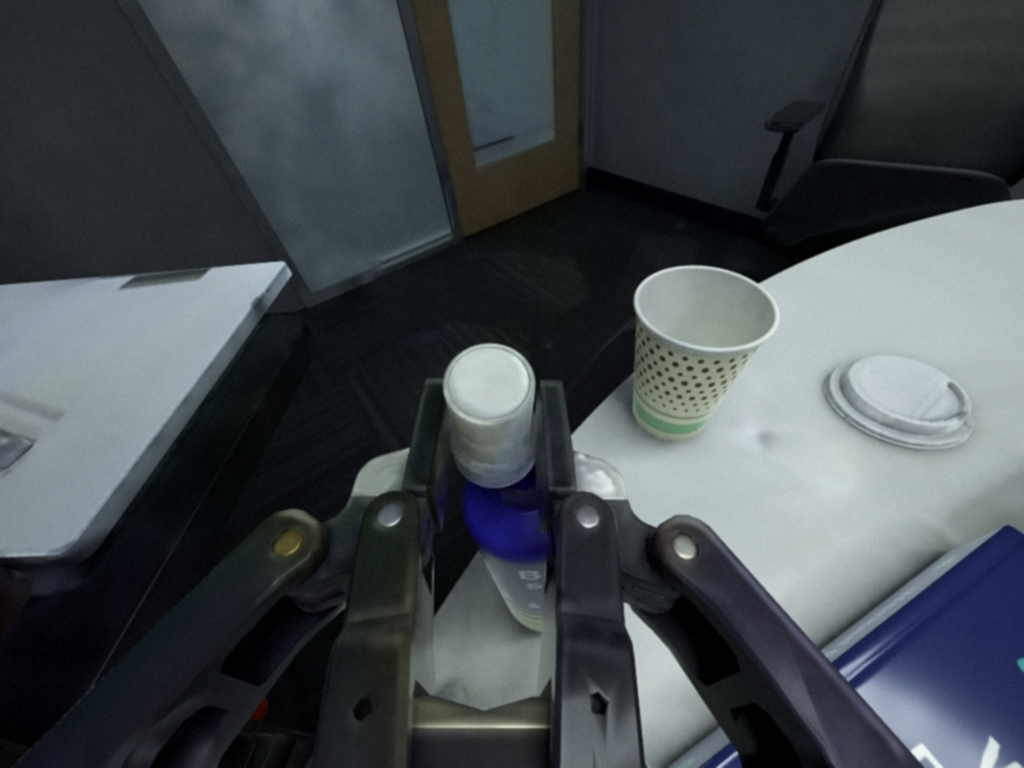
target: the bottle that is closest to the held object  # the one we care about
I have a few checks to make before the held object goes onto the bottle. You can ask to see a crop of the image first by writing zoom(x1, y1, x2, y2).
zoom(360, 260, 670, 570)
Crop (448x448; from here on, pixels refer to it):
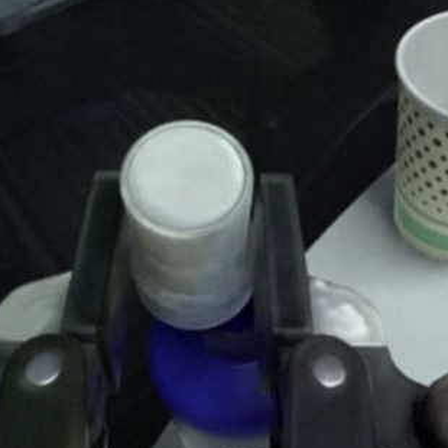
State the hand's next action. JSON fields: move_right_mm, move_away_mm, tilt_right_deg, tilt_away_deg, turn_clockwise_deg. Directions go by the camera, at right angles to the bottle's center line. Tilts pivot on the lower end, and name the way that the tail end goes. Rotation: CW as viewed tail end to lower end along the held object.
{"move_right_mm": 6.9, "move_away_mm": -4.9, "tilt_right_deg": -4, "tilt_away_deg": 16, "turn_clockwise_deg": 0}
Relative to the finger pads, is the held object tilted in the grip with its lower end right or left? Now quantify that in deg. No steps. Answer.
Right, 1.4°
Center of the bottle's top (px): (231, 295)
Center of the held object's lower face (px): (195, 268)
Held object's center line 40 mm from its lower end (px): (189, 193)
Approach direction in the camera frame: [0.11, 0.67, 0.73]
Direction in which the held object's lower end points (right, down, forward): [-0.01, 0.46, 0.89]
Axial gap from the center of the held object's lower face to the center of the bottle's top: 7.3 mm
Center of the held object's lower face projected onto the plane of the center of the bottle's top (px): (199, 284)
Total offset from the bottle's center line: 8.5 mm
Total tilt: 16.5°
